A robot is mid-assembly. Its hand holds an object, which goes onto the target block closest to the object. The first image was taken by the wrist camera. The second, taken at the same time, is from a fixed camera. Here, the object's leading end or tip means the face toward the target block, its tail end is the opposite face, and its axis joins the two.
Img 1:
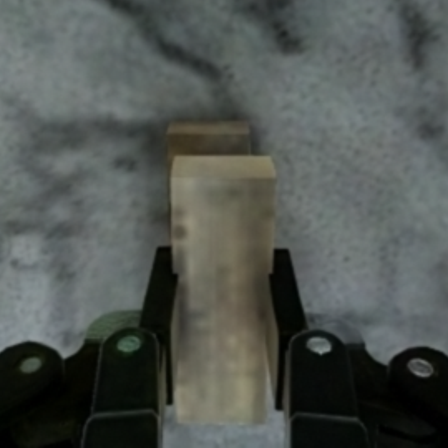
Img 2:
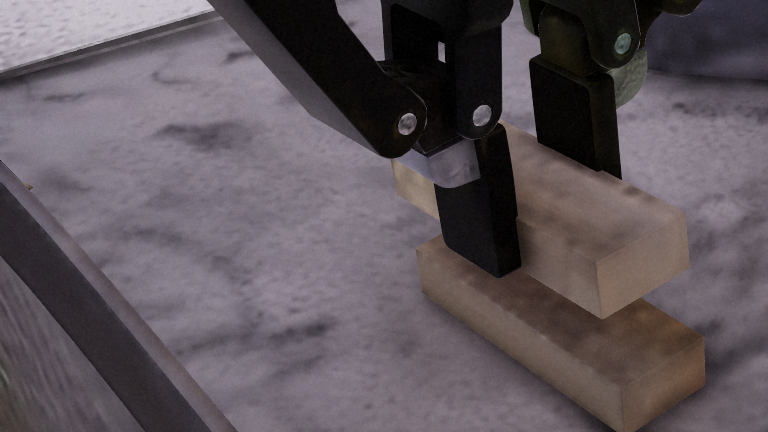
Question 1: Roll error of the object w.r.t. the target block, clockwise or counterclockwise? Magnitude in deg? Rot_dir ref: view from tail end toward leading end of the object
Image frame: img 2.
0.9° clockwise

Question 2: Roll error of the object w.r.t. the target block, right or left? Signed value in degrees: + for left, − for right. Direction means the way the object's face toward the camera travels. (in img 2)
0.9

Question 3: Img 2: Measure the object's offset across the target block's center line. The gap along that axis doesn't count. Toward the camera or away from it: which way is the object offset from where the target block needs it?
Toward

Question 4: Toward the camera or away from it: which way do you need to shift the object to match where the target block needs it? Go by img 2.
Away

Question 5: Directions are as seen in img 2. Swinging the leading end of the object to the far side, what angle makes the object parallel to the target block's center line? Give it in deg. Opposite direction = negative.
2.5

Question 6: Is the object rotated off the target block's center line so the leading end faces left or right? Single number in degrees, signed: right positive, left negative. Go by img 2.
1.9

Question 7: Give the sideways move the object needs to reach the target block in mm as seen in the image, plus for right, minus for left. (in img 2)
+2.5 mm

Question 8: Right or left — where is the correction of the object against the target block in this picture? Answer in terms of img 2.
Right
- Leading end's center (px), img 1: (221,278)
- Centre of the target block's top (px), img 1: (209,247)
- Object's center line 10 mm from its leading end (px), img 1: (221,300)
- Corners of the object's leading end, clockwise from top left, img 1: (174,154), (271,155), (262,385), (179,384)
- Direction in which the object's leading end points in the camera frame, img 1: [0.01, -0.32, 0.95]
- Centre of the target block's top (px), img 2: (551,289)
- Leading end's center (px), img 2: (534,229)
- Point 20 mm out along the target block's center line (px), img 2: (544,220)
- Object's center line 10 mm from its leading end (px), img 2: (529,193)
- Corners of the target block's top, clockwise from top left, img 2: (412,247), (492,203), (707,335), (621,390)
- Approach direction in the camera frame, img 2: [0.14, 0.81, 0.56]
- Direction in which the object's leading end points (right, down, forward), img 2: [0.17, 0.83, 0.52]
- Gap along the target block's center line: 19.6 mm
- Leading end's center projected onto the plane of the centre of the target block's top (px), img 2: (541,296)
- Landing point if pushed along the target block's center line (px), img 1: (221,246)
